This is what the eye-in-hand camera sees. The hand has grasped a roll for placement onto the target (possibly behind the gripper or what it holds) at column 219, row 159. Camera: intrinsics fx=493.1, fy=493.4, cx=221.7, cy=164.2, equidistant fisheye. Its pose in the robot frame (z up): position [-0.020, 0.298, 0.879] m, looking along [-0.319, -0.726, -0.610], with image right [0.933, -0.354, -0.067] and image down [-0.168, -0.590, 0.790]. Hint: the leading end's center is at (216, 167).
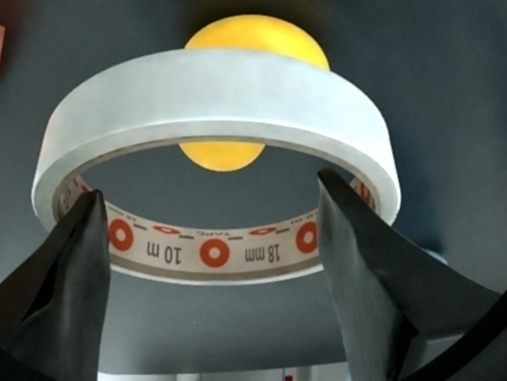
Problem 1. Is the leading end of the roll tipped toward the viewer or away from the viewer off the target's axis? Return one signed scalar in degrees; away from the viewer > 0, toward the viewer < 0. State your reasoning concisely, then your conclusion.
If it were straight, the roll would be seen about 53° from end-on
It's seen about 58° from end-on
Its back end leans 58 - 53 = 5° away from the viewer, so its leading end points toward the viewer
=> -5
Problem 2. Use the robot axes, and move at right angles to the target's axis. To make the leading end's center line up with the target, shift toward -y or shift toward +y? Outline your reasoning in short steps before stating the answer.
Move to the right ≈ 0.5 mm, along [0.91, -0.41, 0.00]
Move away from the viewer ≈ 6.2 mm, along [-0.41, -0.91, 0.00]
y: 0.5 × -0.41 + 6.2 × -0.91 = -5.8 mm
=> -y
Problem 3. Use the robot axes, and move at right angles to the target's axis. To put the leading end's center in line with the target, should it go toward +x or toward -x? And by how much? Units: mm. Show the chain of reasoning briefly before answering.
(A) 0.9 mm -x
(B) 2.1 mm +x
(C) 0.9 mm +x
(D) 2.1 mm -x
Move to the right ≈ 0.5 mm, along [0.91, -0.41, 0.00]
Move away from the viewer ≈ 6.2 mm, along [-0.41, -0.91, 0.00]
x: 0.5 × 0.91 + 6.2 × -0.41 = -2.1 mm
=> D
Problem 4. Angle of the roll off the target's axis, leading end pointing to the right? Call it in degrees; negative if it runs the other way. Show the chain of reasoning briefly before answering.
Leading end at (216, 167)
10 mm back along its center line: (216, 201)
If it were straight, that would be at (213, 199)
The difference has a component of 2.7 px to the right
At about 3.99 px/mm, that's 2.7 / 3.99 = 0.7 mm
Its back end leans asin(0.7 / 10) = 4° that way, so its leading end points to the left
=> -4
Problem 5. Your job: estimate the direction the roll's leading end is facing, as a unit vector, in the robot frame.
[-0.03, 0.11, -0.99]
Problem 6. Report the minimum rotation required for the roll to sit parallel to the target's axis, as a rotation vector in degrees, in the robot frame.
[-6, -1, 0]
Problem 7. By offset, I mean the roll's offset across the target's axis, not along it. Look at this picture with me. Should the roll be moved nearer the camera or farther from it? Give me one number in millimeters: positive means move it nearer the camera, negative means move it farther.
-6.2 mm
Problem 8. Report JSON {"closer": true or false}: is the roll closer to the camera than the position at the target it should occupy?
{"closer": true}
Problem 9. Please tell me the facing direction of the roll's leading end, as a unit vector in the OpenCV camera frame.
[0.00, -0.85, 0.53]
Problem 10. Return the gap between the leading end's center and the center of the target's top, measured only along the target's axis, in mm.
7.7
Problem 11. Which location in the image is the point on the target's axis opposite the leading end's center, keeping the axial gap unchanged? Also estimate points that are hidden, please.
(217, 181)
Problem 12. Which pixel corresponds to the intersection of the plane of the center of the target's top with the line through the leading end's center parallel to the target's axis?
(218, 145)
